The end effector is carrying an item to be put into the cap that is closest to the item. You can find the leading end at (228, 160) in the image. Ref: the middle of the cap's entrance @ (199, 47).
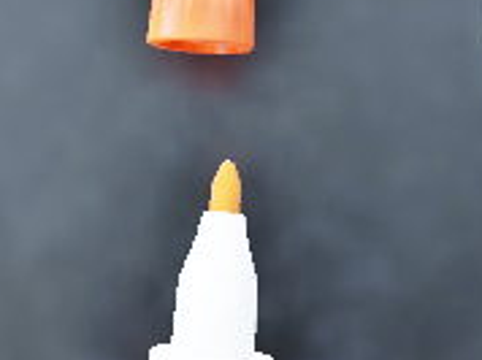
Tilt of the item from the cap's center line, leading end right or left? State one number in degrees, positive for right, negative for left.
0.4

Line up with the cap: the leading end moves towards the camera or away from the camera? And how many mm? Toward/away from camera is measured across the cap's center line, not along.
Can't tell exactly from this view: somewhere between 4.0 mm towards and 8.0 mm away. I'd look again from closer, or from another side.

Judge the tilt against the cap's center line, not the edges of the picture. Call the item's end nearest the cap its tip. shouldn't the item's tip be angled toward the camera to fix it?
yes

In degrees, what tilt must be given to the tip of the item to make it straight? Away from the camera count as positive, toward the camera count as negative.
-5.8°
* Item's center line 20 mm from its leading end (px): (215, 313)
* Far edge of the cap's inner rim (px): (200, 52)
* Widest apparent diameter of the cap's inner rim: 83 px
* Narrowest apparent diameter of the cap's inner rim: 10 px
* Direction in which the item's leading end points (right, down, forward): [0.09, -0.99, 0.07]
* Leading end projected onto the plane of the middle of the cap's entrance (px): (237, 45)
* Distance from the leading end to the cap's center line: 6.5 mm
